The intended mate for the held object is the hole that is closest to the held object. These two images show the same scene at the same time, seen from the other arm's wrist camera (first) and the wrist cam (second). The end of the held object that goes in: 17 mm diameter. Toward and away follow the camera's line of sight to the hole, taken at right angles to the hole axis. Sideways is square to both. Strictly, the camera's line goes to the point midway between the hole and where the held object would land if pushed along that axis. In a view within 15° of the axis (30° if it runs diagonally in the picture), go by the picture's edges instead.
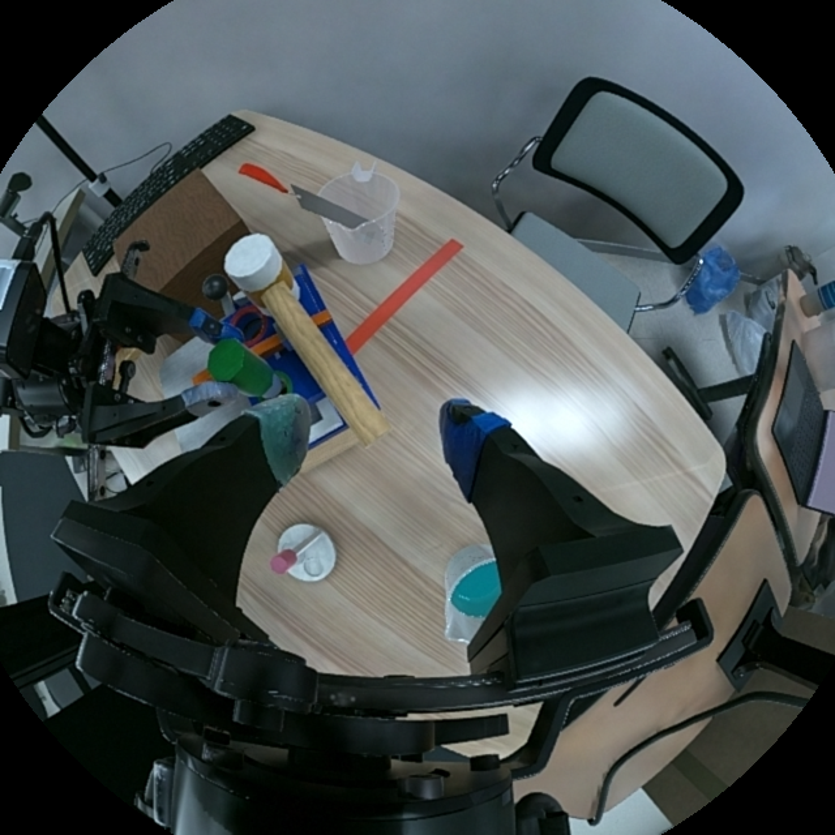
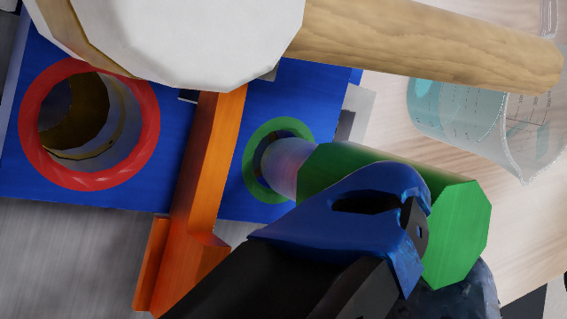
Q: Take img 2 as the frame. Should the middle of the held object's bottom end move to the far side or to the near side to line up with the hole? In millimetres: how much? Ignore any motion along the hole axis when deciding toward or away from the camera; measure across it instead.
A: Far side, 1.6 mm
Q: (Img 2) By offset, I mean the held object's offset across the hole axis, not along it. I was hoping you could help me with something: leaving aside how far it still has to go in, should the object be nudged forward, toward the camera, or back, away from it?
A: back
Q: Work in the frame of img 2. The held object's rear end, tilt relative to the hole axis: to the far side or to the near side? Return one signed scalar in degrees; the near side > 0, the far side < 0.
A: +1
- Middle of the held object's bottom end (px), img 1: [271, 387]
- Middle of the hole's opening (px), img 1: [274, 390]
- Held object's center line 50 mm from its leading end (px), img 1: [237, 366]
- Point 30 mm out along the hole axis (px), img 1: [255, 379]
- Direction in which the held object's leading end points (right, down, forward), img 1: [-0.02, 0.14, 0.99]
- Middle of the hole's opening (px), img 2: [280, 160]
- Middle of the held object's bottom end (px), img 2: [281, 162]
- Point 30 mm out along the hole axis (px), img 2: [345, 187]
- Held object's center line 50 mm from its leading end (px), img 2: [405, 214]
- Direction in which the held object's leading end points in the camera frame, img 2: [-0.55, -0.23, 0.80]
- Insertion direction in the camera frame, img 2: [-0.56, -0.22, 0.80]
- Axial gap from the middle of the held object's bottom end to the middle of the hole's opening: 2.5 mm
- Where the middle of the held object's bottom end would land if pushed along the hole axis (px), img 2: [276, 160]
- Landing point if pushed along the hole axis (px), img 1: [273, 388]
